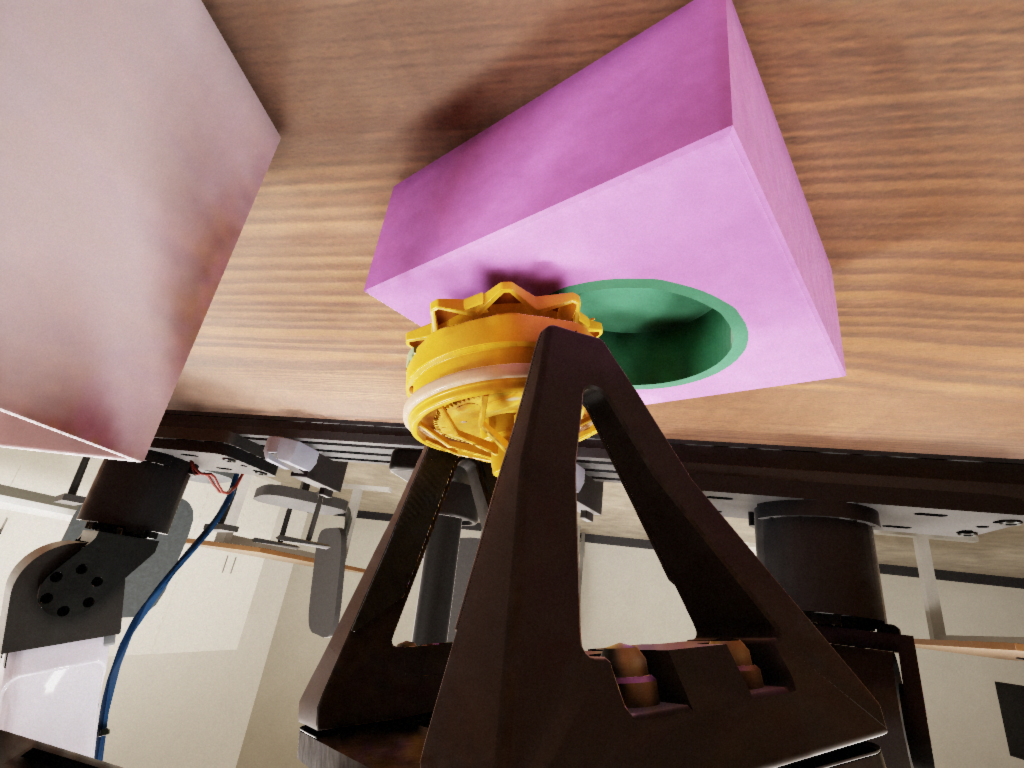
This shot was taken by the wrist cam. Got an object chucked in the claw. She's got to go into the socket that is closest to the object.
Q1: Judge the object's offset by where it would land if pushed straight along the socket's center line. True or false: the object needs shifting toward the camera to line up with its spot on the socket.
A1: False

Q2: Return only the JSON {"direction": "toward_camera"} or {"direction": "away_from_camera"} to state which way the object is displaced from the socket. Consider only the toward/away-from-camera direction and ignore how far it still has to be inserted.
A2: {"direction": "toward_camera"}

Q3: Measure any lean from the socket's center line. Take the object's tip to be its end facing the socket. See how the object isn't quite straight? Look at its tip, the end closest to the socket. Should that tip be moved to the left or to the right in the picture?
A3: Right

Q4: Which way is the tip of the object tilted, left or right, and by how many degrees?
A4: Left, 11 degrees

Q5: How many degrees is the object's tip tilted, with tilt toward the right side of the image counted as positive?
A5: -11°

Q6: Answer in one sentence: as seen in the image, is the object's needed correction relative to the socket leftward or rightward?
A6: Its needed correction is rightward.
